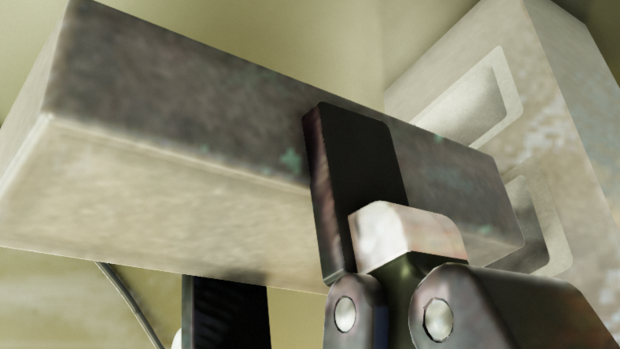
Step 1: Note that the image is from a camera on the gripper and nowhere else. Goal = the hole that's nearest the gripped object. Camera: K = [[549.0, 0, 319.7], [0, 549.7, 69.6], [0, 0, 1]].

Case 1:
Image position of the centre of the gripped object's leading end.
[447, 233]
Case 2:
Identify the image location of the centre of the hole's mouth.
[473, 252]
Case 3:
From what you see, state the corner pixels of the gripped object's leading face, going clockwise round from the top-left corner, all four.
[385, 223], [494, 153], [530, 246], [402, 308]
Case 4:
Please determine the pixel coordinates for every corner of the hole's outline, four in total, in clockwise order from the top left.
[415, 244], [524, 171], [551, 263], [423, 330]
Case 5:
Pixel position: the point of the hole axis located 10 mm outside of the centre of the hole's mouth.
[449, 241]
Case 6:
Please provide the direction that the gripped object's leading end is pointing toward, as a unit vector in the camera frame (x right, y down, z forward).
[0.79, 0.33, 0.52]
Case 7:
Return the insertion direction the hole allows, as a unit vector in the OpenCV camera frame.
[0.83, 0.44, 0.33]
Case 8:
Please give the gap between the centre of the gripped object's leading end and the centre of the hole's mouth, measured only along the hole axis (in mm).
11.7
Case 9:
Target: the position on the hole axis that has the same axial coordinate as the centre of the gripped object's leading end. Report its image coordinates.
[445, 239]
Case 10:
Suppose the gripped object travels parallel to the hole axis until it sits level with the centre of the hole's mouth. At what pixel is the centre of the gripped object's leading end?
[475, 245]
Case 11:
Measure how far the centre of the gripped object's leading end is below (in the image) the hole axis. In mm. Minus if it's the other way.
-2.1
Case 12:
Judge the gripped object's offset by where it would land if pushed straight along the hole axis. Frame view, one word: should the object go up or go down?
down
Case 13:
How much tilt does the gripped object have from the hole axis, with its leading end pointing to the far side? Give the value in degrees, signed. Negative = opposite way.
+10.7
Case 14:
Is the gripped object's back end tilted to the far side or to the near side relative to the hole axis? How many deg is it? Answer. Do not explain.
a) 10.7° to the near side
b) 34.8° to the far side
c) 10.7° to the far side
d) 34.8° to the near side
a
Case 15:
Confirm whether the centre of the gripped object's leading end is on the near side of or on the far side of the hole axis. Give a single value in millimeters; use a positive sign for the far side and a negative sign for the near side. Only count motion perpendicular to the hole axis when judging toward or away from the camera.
+0.1
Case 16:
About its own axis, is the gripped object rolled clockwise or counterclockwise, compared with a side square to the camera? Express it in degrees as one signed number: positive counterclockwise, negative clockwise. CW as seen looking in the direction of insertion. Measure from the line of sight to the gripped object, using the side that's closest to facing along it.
+34.4
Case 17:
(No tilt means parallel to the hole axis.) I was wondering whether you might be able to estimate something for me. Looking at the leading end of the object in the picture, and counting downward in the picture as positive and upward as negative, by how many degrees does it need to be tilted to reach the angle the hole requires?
+7.0°
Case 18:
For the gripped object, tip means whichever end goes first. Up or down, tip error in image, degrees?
Up 7.0°
